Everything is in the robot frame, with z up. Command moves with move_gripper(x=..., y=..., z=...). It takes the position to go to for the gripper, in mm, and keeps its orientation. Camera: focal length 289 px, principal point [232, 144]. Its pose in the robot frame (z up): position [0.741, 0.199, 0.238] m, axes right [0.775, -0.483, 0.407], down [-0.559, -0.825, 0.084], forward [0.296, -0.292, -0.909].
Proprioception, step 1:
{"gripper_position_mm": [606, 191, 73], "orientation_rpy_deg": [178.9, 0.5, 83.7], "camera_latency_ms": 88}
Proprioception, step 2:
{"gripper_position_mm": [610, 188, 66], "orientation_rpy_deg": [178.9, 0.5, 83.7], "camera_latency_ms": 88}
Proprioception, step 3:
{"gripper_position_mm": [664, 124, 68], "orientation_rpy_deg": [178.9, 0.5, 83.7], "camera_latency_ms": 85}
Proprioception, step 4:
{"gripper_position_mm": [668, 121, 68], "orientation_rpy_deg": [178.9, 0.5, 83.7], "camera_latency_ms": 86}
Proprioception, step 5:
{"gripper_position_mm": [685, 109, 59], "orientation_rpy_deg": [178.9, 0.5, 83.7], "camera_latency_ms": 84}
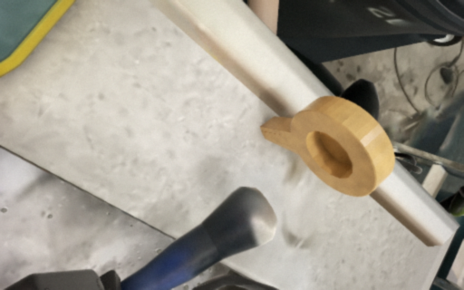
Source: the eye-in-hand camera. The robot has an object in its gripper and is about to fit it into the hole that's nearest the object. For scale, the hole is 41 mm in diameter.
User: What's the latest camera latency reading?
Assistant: 84 ms

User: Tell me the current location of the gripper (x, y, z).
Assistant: [685, 109, 59]

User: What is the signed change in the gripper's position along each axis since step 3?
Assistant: [21, -15, -9]
